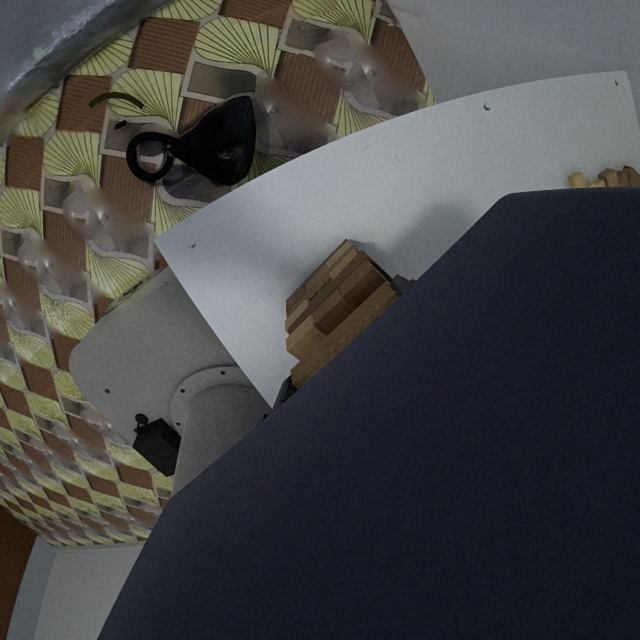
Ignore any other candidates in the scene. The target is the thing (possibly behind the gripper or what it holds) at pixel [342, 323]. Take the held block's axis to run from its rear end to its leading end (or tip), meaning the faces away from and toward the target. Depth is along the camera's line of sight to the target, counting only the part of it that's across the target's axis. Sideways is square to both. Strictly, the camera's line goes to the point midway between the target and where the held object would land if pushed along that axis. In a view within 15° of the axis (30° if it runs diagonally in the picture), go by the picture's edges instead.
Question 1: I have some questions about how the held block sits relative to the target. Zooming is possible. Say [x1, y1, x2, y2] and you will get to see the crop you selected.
[260, 250, 430, 420]
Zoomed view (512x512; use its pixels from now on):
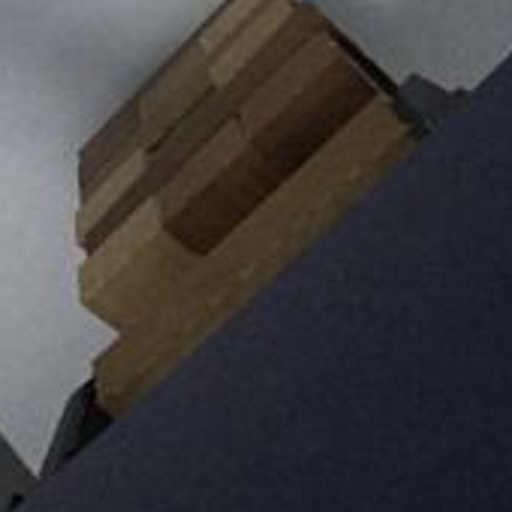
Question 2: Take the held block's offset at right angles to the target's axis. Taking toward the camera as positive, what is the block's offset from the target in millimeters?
-1.6 mm
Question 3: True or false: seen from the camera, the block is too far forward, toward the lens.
False
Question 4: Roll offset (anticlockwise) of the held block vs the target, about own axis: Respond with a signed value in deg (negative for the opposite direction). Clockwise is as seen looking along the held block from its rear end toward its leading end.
-0.6
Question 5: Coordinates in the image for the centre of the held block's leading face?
(272, 271)
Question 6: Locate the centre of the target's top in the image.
(249, 221)
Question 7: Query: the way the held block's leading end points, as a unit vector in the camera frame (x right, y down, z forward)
[-0.13, -0.47, 0.87]
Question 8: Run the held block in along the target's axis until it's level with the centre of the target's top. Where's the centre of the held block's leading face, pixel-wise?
(254, 227)
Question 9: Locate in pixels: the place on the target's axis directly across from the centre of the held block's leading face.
(266, 264)
